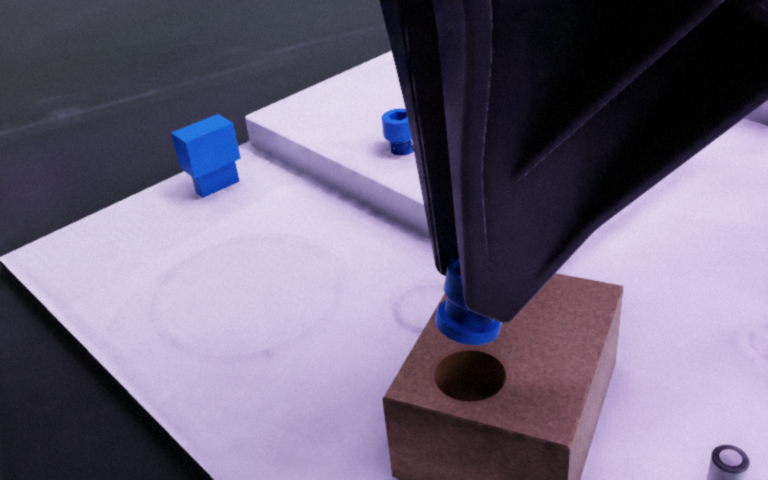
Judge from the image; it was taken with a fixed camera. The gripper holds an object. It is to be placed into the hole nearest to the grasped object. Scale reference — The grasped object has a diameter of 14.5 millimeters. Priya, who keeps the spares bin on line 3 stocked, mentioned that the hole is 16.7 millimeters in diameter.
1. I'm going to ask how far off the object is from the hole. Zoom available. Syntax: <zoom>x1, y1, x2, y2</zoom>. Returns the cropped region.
<zoom>380, 270, 550, 440</zoom>
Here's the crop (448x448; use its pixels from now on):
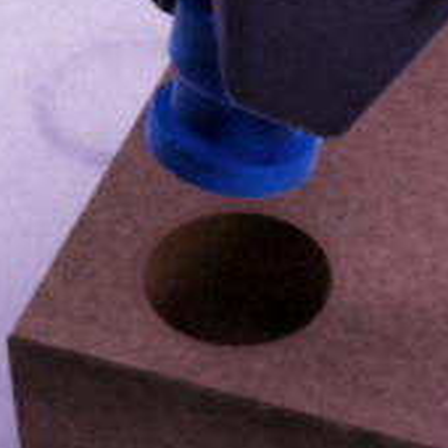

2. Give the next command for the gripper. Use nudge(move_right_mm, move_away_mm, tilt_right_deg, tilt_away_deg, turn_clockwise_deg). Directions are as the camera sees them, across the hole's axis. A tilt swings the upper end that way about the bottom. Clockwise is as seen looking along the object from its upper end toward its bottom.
nudge(0.2, 0.5, -12, -6, 0)

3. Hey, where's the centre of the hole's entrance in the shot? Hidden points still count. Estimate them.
(236, 276)

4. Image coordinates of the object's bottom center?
(229, 149)

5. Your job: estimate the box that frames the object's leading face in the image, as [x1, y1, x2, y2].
[144, 99, 314, 201]

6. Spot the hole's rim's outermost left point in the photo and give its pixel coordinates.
(142, 279)

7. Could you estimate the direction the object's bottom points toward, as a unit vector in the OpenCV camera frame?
[-0.12, 0.87, 0.49]

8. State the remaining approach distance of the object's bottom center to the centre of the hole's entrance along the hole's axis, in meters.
0.0155 m

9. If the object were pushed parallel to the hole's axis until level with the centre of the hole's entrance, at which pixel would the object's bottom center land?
(234, 280)
